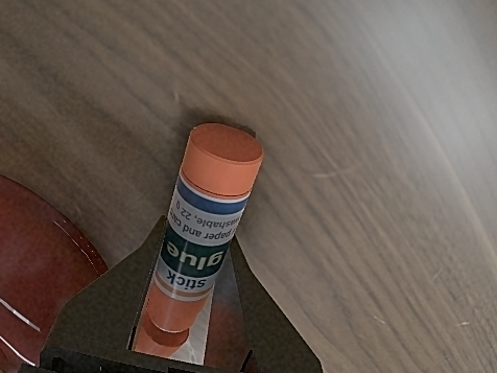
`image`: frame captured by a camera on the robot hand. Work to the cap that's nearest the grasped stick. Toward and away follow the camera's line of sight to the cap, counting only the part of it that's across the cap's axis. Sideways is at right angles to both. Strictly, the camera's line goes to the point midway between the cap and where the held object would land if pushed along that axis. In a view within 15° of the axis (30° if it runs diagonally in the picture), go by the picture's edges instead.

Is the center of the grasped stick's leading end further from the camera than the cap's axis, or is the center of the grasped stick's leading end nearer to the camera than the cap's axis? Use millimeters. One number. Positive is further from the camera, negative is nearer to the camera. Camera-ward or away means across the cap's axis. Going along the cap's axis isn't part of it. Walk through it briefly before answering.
Leading end at (170, 315), cap at (165, 323)
Gap along the axis ≈ 4.8 mm
Pushed straight in, it lands at (166, 320)
Its miss has a component of 2.5 px further from the camera
Scale that way ≈ 1.59 px/mm
Offset = 2.5 / 1.59 = 1.6 mm
=> 1.6
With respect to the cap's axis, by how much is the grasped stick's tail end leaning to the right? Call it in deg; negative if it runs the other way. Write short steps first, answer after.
Leading end at (170, 315)
50 mm back along its center line: (196, 239)
If it were straight, that would be at (226, 252)
The difference has a component of 31.9 px to the left
At about 2.54 px/mm, that's 31.9 / 2.54 = 12.6 mm
Its tail end leans asin(12.6 / 50) = 15° that way, so its leading end points to the right
=> -15
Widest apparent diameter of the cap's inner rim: 49 px
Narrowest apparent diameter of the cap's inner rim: 37 px
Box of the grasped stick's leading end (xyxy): [148, 298, 191, 333]
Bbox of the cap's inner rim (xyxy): [143, 302, 187, 345]
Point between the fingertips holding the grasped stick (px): (197, 236)
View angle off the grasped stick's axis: 39°
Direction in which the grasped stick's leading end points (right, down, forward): [-0.21, 0.76, 0.62]
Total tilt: 15°
